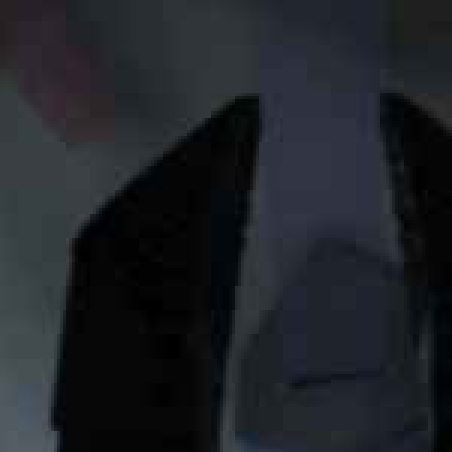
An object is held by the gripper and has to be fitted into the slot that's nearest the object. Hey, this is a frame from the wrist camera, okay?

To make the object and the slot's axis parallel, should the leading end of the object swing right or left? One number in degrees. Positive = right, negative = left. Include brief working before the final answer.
Leading end at (333, 372)
50 mm back along its center line: (326, 239)
If it were straight, that would be at (299, 233)
The difference has a component of 25.1 px right
At about 3.97 px/mm, that's 25.1 / 3.97 = 6.3 mm
Its back end leans asin(6.3 / 50) = 7° that way, so its leading end points left
Answer: 7
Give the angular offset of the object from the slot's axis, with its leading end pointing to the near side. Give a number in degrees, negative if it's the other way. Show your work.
If it were straight, the object would be seen about 46° from end-on
It's seen about 41° from end-on
Its back end leans 46 - 41 = 5° to the near side, so its leading end points to the far side
Answer: -5
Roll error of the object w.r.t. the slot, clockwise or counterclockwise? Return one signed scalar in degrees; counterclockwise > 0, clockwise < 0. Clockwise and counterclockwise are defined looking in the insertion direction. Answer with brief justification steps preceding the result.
Across its leading end, its midline runs from (285, 374) to (380, 369)
Matched to the slot, that would run from (285, 375) to (380, 368)
So it's rolled about 1° clockwise
Answer: -1
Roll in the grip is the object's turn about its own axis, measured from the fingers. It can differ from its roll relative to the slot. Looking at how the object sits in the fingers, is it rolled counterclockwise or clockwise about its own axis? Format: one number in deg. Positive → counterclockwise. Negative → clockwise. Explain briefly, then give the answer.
Across its leading end, its midline runs from (285, 374) to (380, 369)
Square in the fingers, that would run from (285, 372) to (380, 371)
So it's rolled about 3° counterclockwise
Answer: 3
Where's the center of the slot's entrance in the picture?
(336, 377)
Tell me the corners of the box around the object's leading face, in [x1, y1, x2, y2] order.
[285, 367, 381, 376]
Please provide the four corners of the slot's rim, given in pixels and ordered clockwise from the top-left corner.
(287, 381), (384, 365), (385, 372), (287, 388)
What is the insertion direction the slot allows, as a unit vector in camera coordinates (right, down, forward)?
[0.15, 0.82, 0.56]
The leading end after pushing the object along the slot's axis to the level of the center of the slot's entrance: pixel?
(334, 378)
